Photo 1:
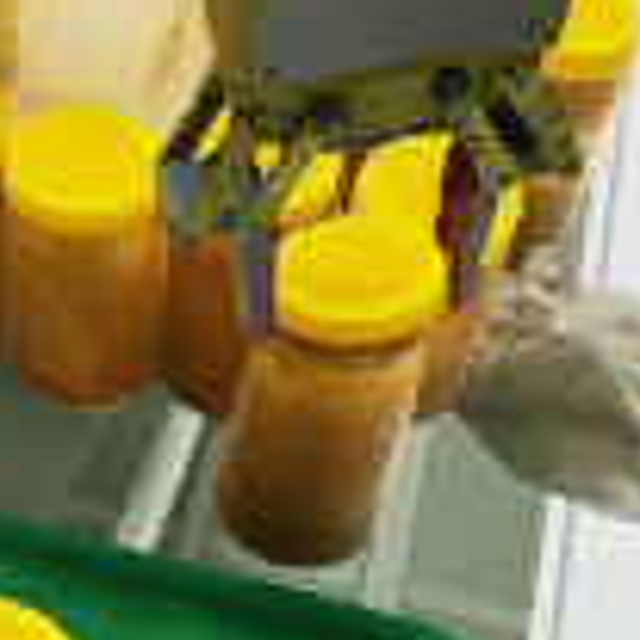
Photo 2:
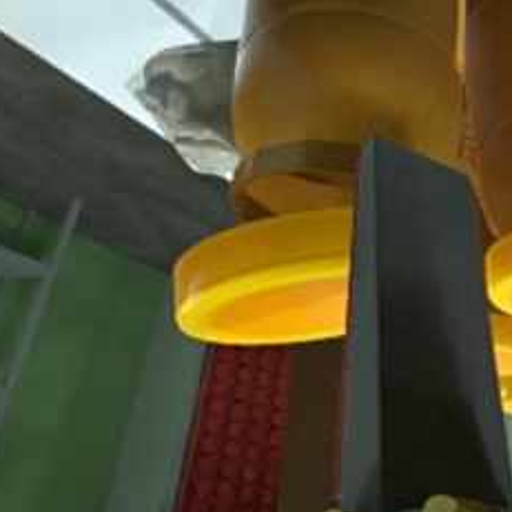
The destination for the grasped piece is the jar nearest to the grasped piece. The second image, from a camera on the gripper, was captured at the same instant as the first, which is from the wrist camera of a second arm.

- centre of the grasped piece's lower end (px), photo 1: (354, 291)
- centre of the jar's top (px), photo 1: (350, 303)
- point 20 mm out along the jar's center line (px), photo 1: (361, 262)
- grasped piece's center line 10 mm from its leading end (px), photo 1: (354, 266)
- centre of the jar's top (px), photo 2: (336, 219)
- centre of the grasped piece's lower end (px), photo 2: (312, 261)
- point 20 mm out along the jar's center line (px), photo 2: (325, 303)
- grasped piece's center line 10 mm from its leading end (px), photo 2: (318, 307)
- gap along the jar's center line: 12.7 mm
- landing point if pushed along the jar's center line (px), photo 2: (320, 208)
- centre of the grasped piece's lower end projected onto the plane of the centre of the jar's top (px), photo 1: (347, 317)

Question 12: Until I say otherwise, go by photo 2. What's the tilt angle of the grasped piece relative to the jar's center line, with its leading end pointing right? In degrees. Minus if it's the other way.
-15

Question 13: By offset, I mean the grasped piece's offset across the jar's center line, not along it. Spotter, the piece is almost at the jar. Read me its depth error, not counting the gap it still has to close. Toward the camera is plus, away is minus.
+5.4 mm

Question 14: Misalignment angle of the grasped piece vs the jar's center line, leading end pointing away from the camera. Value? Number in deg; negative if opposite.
0

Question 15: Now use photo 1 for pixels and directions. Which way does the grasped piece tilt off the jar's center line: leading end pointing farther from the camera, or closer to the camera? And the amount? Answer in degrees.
closer, 9°

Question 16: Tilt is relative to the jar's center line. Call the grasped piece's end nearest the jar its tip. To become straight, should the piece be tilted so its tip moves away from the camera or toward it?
It should be tilted so its tip moves away from the camera.
